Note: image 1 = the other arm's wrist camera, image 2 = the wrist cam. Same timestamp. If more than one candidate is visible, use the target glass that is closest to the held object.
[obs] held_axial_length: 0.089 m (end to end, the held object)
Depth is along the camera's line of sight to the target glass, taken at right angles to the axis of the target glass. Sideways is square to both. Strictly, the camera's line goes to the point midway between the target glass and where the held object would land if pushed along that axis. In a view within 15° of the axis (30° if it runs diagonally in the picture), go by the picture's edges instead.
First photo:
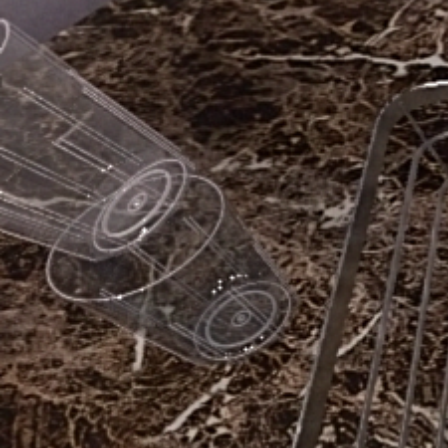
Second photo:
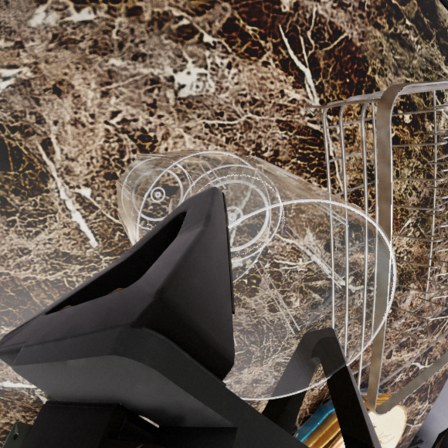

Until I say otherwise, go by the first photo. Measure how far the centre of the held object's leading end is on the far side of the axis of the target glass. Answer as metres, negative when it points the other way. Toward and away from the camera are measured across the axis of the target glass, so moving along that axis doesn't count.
-0.0007
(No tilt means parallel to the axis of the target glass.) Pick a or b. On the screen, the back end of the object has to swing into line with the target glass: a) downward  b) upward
b
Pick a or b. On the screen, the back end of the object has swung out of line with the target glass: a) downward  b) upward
a
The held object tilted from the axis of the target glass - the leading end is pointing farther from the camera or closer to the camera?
closer
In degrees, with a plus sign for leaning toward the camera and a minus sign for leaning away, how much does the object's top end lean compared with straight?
-10°
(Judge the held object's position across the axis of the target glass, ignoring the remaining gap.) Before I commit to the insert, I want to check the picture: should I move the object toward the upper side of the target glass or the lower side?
Move it toward the lower side in the picture.
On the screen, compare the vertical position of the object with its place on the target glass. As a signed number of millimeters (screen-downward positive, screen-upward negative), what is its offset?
-11.0 mm
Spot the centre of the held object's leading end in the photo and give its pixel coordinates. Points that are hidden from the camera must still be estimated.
(140, 204)
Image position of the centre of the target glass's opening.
(138, 233)
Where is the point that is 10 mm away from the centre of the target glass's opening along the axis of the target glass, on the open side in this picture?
(123, 221)
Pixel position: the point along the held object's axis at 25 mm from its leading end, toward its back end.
(88, 177)
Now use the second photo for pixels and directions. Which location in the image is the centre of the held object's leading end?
(231, 215)
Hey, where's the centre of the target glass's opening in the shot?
(209, 226)
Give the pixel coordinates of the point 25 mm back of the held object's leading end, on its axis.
(243, 235)
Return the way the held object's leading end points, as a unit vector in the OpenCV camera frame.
[-0.18, -0.43, 0.88]
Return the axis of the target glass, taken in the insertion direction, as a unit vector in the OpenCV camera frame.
[-0.44, -0.30, 0.85]
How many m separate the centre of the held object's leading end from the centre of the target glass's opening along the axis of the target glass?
0.0133 m
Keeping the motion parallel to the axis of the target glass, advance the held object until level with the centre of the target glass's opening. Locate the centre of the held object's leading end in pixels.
(219, 209)
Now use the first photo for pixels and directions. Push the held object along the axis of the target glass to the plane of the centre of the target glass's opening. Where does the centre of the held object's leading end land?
(159, 220)
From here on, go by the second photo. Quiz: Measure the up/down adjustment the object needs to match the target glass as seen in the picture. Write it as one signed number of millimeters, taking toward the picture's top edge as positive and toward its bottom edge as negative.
-10.9 mm
